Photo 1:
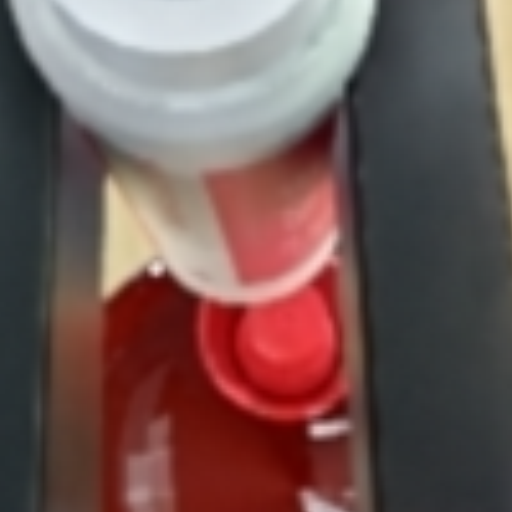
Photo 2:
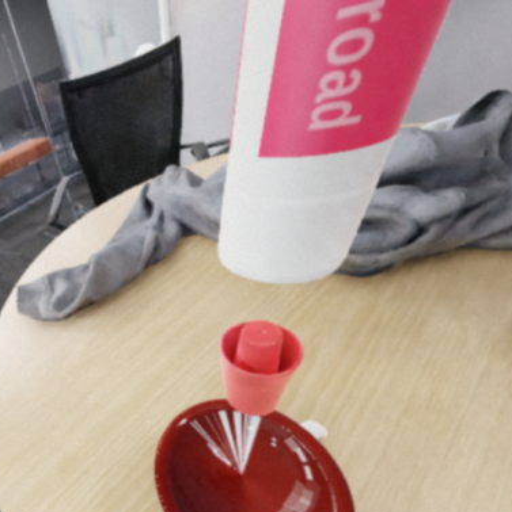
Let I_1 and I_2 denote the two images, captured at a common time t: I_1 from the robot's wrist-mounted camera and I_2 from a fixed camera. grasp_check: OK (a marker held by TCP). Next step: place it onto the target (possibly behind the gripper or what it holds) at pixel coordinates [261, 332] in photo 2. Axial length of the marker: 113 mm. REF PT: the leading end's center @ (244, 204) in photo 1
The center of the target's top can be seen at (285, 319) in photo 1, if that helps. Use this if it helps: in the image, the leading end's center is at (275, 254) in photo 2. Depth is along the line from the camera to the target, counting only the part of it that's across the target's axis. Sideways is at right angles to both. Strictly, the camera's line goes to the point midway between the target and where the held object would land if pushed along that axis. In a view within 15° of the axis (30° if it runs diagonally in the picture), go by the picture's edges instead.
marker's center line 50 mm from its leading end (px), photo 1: (223, 110)
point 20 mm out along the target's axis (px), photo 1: (283, 283)
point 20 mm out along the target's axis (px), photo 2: (273, 265)
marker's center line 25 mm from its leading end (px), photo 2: (323, 60)
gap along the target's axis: 27 mm
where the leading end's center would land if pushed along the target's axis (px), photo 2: (257, 353)
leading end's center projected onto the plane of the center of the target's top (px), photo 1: (251, 263)
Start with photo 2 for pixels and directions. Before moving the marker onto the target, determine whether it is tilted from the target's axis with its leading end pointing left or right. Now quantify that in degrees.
left, 3.1 degrees
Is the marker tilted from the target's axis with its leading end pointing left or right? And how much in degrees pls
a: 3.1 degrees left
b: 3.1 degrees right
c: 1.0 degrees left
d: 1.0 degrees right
a
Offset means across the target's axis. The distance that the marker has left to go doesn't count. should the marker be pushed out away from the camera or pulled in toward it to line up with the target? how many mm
pushed out away from the camera, 7 mm
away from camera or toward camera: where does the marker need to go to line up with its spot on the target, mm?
away from camera, 7 mm
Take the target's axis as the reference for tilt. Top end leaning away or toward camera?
away
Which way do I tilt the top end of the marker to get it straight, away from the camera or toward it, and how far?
Toward the camera, 5.2 degrees
